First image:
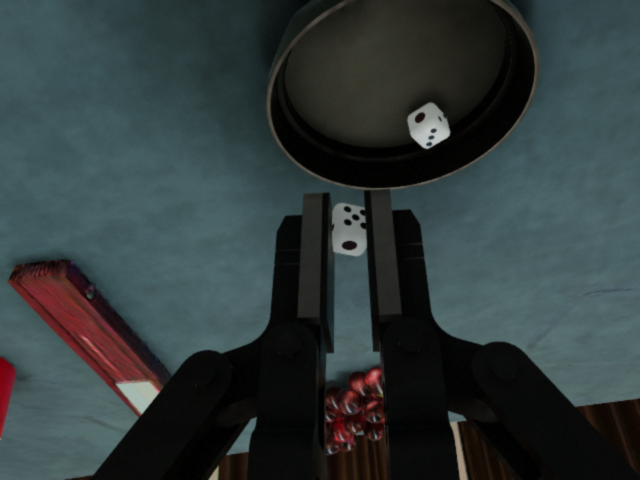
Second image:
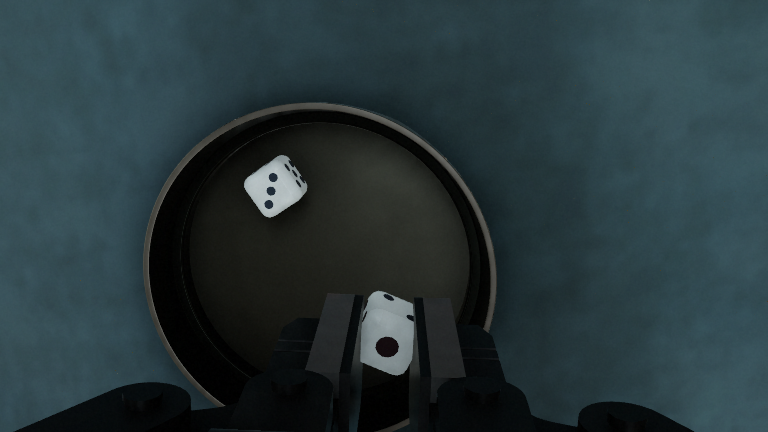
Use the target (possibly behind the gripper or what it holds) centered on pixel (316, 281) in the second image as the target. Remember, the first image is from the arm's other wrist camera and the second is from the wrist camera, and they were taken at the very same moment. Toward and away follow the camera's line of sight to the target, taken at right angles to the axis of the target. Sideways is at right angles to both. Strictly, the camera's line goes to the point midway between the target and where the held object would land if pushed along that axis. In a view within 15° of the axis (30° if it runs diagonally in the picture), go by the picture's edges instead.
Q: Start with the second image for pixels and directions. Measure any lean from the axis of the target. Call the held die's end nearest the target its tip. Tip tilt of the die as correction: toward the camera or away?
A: As correction, the tip should be tilted 4° away from the camera.

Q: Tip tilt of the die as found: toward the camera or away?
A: As found, the tip is tilted 4° toward the camera.

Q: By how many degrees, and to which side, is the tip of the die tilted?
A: 6° to the left

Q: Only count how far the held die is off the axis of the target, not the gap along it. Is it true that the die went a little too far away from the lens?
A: No

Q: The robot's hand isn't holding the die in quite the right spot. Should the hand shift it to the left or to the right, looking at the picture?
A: It should shift it to the left.

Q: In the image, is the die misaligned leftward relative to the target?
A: No

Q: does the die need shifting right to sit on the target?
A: no
